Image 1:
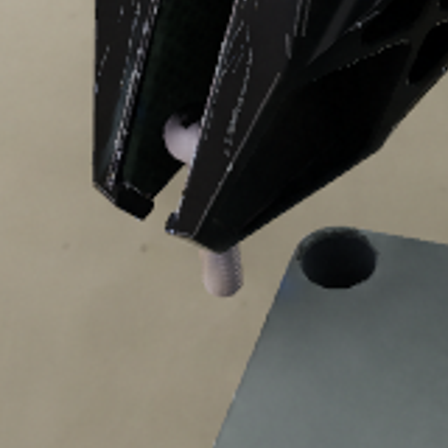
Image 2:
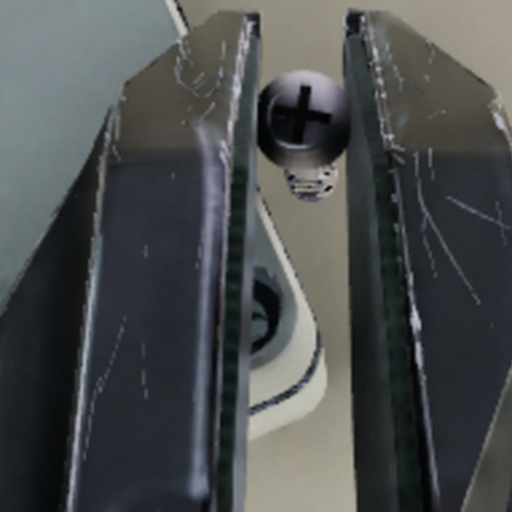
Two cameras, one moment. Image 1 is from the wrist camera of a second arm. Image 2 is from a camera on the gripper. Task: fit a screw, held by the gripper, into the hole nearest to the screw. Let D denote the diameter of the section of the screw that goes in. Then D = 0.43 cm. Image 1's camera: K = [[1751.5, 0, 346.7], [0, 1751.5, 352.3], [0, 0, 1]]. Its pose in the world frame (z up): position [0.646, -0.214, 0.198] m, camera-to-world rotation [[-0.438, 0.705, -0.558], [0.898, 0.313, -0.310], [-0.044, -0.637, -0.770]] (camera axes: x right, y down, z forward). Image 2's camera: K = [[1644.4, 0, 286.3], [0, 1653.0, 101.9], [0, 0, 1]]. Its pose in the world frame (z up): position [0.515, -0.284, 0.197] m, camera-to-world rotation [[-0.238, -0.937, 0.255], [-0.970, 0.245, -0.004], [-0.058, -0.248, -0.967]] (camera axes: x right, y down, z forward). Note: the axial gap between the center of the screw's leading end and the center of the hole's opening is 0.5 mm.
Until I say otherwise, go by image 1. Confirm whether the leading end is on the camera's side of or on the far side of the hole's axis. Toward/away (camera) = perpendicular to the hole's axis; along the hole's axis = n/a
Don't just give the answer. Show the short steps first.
Leading end at (224, 286), hole at (338, 259)
Gap along the axis ≈ 0.5 mm
Pushed straight in, it lands at (224, 289)
Its miss has a component of 18.4 px towards the camera
Scale that way ≈ 6.94 px/mm
Offset = 18.4 / 6.94 = 2.7 mm
So: camera's side

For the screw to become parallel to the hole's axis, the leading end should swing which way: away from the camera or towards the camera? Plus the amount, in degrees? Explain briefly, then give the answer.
Leading end at (224, 286)
20 mm back along its center line: (204, 146)
If it were straight, that would be at (204, 149)
The difference has a component of 2.4 px away from the camera
At about 7.13 px/mm, that's 2.4 / 7.13 = 0.3 mm
Its upper end leans asin(0.3 / 20) = 1° that way, so its leading end points towards the camera
So: 1 degree away
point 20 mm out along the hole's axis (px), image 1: (329, 121)
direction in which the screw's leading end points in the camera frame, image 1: [0.04, 0.65, 0.76]
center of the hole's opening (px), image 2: (231, 308)
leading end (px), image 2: (312, 179)
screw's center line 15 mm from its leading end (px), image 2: (306, 141)
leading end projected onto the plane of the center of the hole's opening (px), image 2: (312, 181)
